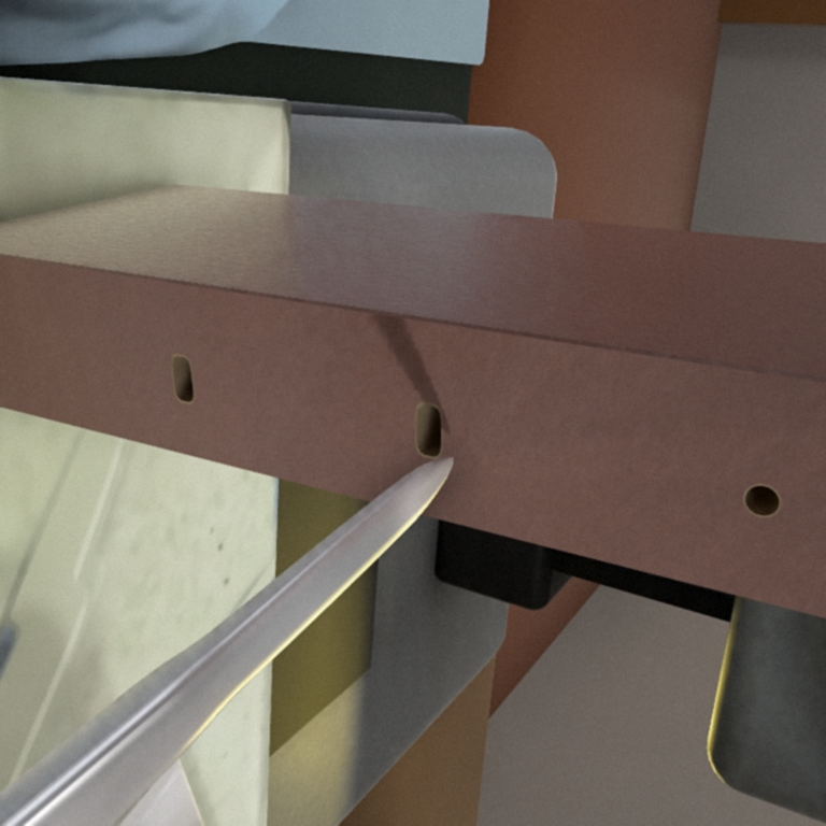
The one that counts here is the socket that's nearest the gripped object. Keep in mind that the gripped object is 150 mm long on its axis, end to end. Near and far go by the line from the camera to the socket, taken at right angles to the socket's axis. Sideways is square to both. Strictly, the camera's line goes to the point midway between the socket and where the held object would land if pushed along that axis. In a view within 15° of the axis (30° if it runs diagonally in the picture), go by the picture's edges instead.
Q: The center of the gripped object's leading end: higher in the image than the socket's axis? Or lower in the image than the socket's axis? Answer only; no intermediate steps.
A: lower

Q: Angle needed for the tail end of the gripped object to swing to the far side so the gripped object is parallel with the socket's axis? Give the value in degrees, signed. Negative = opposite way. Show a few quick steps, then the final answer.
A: If it were straight, the gripped object would be seen about 36° from end-on
It's seen about 29° from end-on
Its tail end leans 36 - 29 = 7° to the near side, so its leading end points to the far side
Answer: 7

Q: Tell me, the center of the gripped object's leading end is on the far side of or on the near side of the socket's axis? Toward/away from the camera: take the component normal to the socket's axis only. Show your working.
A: Leading end at [452, 460], socket at [428, 430]
Gap along the axis ≈ 2.5 mm
Pushed straight in, it lands at [461, 452]
Its miss has a component of 12.2 px to the near side
Scale that way ≈ 6.89 px/mm
Offset = 12.2 / 6.89 = 1.8 mm
Answer: near side
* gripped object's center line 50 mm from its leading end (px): [188, 693]
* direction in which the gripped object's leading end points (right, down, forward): [0.40, -0.28, 0.87]
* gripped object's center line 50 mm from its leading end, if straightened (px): [142, 720]
